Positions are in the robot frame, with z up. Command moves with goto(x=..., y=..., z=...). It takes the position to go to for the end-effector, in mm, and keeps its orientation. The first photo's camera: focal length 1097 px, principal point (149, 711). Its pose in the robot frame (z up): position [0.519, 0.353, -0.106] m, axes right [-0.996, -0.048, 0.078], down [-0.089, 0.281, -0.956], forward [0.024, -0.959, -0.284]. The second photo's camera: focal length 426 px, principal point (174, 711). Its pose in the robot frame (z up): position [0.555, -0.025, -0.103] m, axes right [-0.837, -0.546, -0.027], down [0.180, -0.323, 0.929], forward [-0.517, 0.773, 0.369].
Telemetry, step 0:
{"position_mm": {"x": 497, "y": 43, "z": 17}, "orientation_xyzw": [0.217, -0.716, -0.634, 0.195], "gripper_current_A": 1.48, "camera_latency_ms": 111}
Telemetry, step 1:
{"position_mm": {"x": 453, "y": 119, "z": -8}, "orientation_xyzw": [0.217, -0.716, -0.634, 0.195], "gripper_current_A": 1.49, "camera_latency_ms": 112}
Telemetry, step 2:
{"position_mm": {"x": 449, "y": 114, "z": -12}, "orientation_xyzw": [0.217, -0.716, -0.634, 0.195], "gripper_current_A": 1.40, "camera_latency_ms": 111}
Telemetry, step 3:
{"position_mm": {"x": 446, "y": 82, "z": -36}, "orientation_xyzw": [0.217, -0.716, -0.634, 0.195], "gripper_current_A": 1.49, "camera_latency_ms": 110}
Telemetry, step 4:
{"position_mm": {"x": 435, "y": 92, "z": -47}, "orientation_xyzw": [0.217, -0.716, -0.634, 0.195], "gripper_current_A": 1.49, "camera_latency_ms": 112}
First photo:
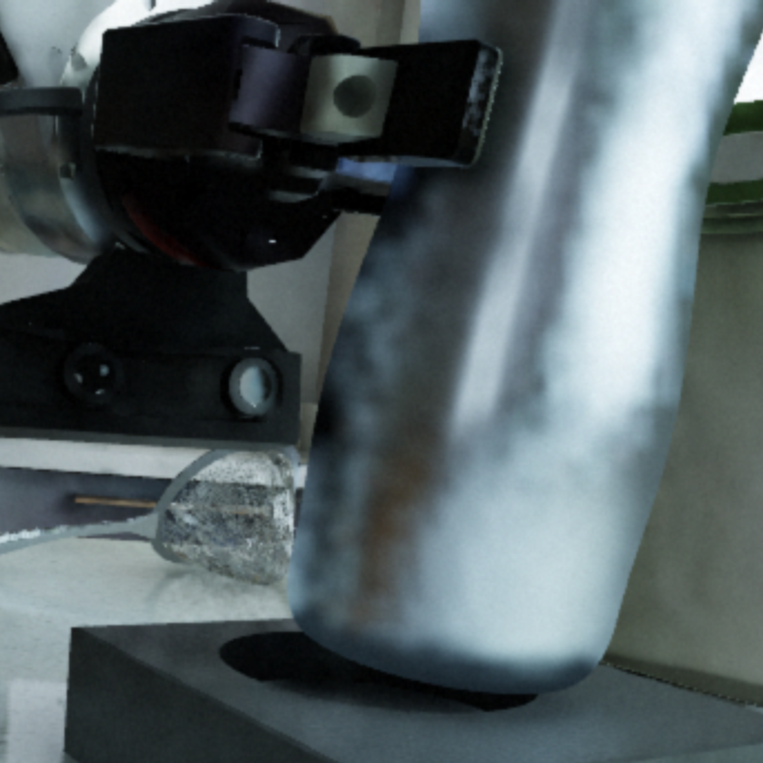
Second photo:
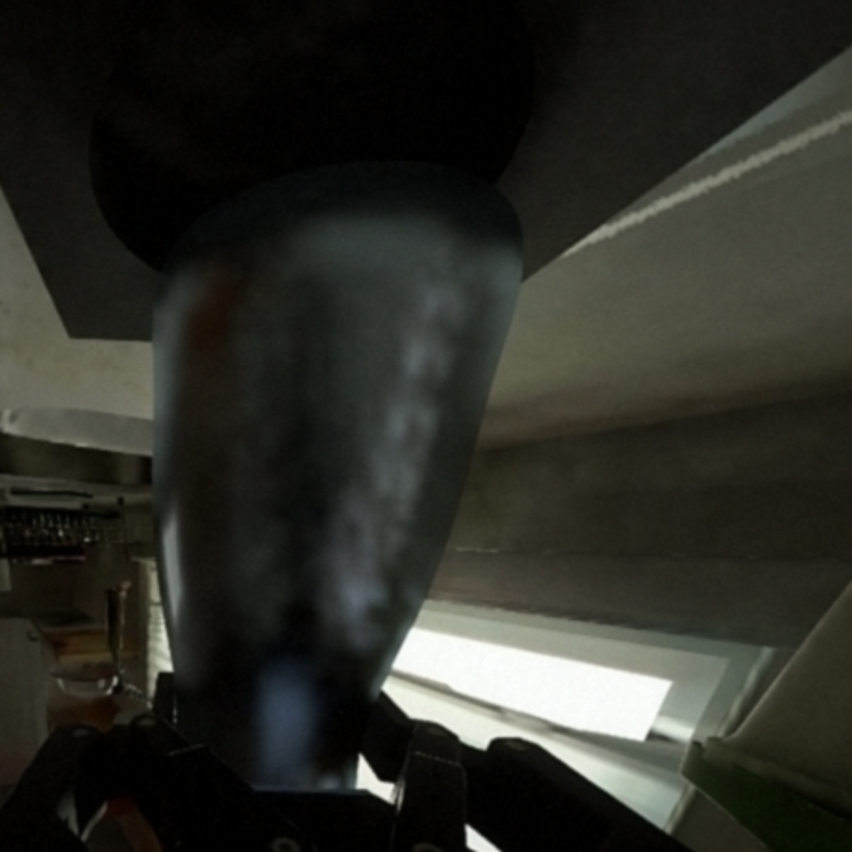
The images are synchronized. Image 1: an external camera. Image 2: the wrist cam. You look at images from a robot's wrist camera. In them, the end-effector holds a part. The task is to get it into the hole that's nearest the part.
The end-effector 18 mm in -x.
goto(x=417, y=92, z=-47)
